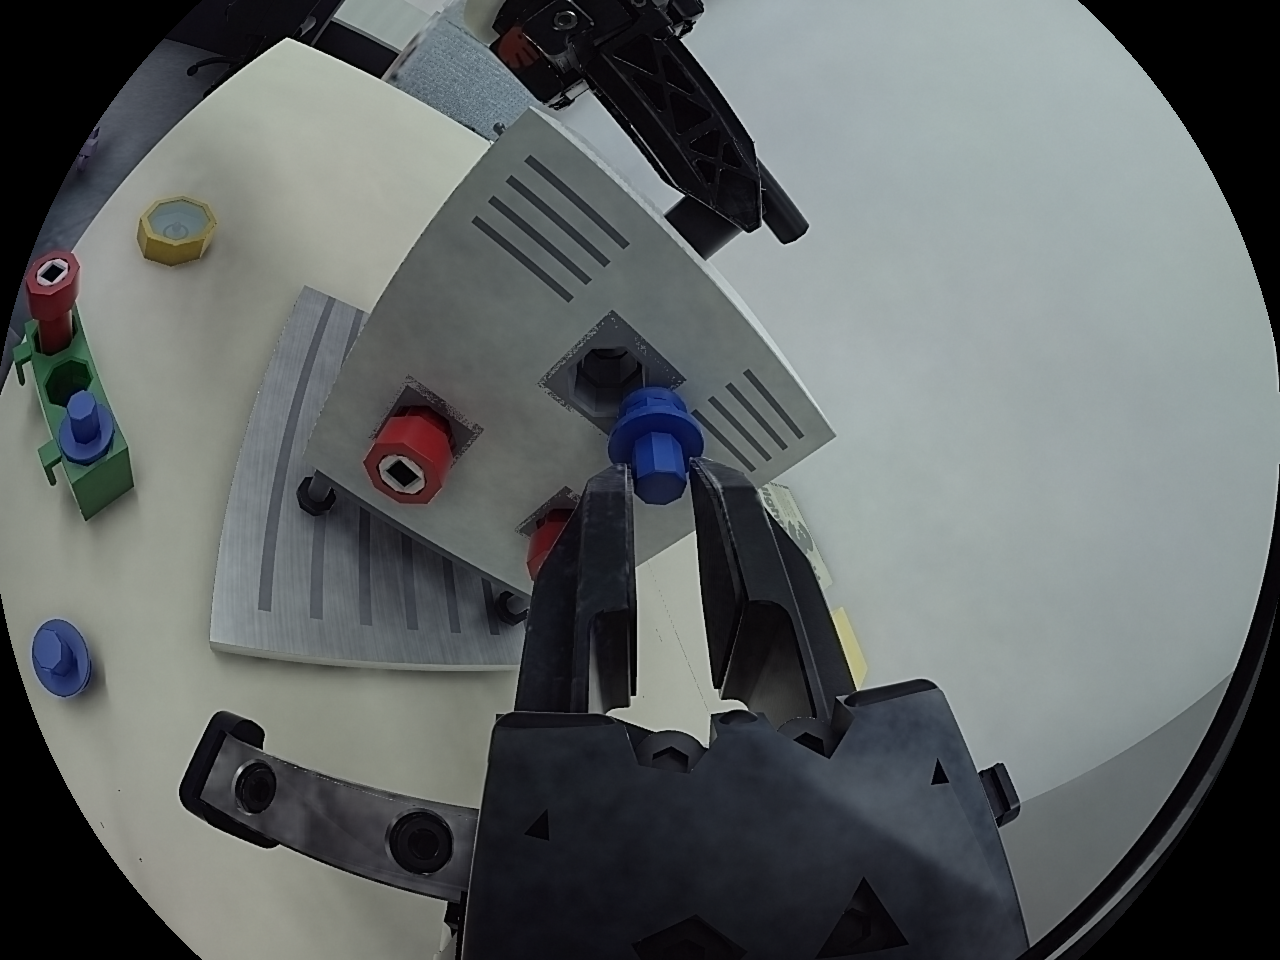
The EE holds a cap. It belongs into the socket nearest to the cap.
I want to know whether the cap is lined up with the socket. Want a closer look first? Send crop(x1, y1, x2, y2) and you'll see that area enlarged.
crop(500, 270, 800, 570)
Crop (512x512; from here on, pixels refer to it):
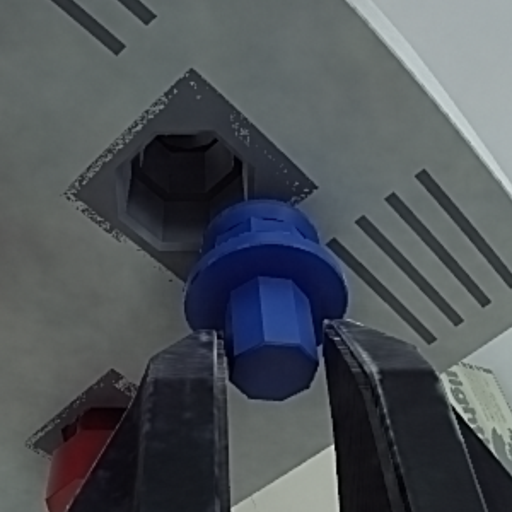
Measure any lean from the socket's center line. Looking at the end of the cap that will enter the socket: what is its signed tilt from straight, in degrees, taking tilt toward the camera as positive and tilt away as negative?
5°
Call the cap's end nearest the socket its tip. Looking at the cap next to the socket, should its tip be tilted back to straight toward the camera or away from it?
Its tip should be tilted back away from the camera.
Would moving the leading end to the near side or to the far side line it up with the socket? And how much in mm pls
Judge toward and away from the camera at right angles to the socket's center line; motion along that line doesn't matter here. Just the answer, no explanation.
8.1 mm to the near side
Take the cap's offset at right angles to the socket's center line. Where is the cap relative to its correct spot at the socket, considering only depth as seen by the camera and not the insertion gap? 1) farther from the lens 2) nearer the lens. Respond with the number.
1
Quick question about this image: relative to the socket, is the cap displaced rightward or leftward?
It's displaced rightward.
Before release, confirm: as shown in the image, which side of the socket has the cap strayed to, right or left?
Right
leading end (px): (259, 240)
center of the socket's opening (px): (184, 191)
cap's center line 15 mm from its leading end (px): (266, 305)
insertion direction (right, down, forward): [-0.04, -0.66, 0.75]
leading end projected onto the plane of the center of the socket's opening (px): (258, 233)
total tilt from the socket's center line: 5°
